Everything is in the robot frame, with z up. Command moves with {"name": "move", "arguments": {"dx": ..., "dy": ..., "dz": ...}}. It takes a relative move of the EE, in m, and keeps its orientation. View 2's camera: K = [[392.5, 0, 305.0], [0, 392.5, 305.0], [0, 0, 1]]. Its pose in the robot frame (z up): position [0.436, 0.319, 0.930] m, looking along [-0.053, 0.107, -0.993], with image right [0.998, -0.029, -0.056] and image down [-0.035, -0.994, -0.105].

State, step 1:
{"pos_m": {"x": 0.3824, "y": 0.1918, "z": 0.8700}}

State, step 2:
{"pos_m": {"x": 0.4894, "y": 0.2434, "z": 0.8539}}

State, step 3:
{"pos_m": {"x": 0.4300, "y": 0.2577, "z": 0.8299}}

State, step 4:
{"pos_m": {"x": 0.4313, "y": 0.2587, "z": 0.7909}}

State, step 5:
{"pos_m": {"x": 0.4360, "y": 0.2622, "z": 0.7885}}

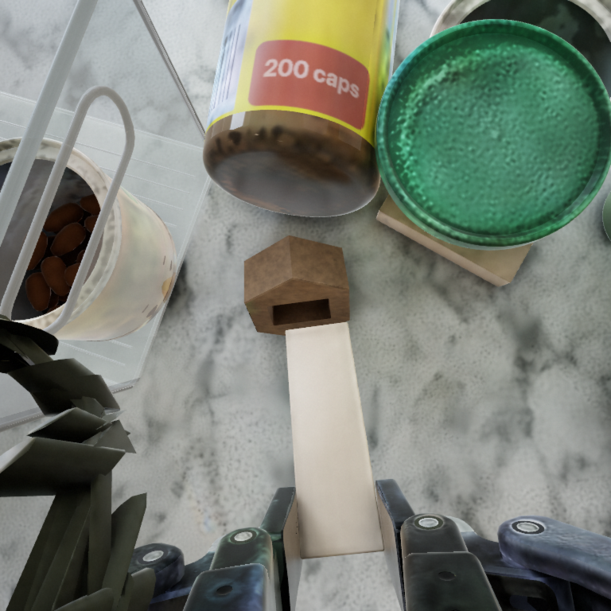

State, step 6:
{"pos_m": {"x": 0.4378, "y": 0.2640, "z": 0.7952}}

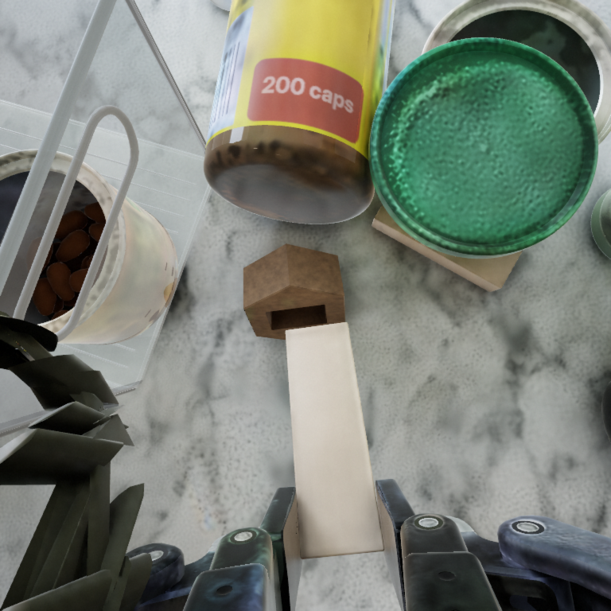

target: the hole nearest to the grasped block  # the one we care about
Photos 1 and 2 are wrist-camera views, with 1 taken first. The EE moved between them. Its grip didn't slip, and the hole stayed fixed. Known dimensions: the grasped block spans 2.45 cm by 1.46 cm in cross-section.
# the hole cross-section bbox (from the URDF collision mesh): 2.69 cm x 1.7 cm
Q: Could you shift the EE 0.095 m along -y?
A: {"name": "move", "arguments": {"dx": 0.0000, "dy": -0.0950, "dz": 0.0000}}
